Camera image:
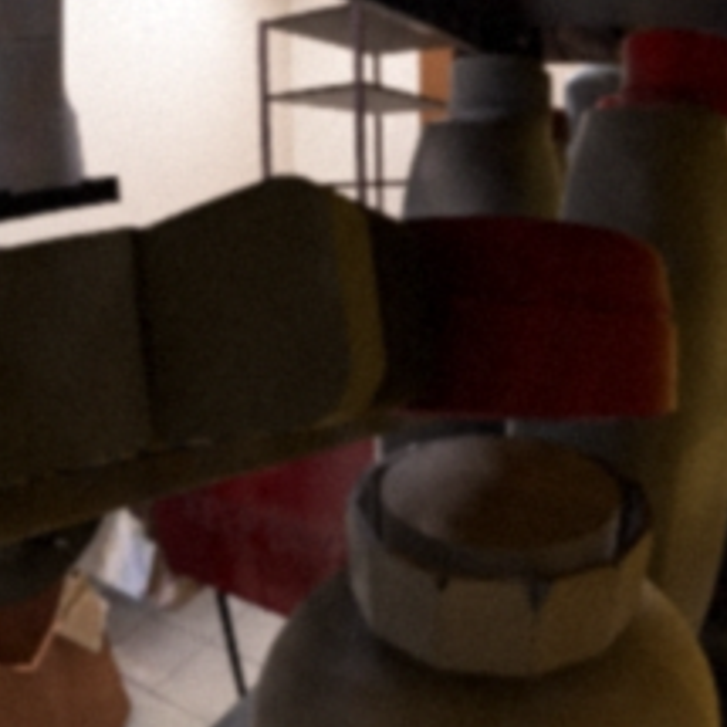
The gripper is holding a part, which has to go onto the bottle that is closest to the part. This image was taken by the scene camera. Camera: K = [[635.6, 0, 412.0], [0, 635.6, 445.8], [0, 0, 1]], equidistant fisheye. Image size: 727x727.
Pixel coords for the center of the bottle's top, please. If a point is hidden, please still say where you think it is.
(501, 483)
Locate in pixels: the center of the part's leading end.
(488, 400)
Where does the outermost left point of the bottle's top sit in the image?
(381, 478)
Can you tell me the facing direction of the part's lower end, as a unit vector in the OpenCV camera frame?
[-0.02, 0.99, 0.15]
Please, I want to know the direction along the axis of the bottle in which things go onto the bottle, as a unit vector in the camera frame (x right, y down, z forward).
[0.02, 0.92, 0.40]
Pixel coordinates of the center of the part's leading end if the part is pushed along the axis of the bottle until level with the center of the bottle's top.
(485, 484)
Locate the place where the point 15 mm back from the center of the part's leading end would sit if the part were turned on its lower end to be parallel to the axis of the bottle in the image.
(490, 277)
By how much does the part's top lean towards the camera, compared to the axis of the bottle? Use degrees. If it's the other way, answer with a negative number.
-15
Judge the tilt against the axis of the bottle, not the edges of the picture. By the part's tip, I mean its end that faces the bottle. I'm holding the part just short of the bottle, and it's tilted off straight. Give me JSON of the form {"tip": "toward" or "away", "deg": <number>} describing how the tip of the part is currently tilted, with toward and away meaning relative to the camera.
{"tip": "toward", "deg": 15}
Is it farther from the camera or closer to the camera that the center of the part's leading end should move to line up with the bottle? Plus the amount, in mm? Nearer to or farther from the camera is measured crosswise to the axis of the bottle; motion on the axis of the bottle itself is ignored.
farther, 0.5 mm
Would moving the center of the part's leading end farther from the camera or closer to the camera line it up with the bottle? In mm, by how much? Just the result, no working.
farther, 0.5 mm
